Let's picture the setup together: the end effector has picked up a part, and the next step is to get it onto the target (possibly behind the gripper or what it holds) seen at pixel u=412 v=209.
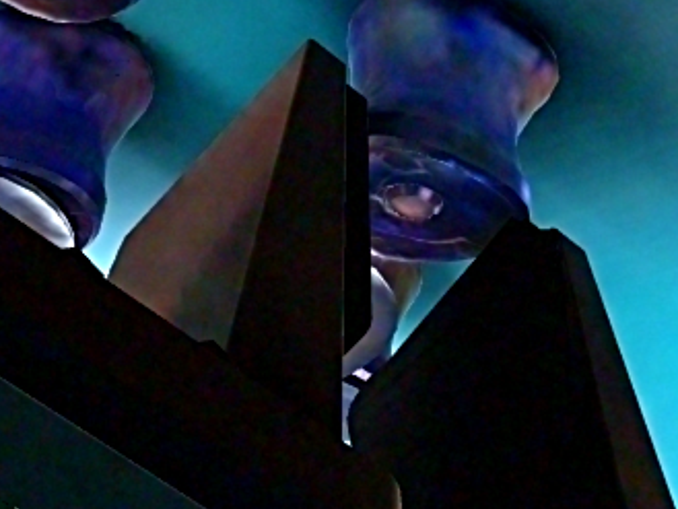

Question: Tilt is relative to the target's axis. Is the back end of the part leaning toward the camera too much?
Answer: Yes

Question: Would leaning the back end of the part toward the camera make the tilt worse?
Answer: Yes

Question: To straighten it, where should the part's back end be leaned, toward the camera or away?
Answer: It should be leaned away from the camera.

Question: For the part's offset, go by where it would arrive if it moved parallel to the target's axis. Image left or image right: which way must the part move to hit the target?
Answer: Image right

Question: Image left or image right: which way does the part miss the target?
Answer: Image left

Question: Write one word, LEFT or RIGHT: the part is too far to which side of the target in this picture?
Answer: LEFT
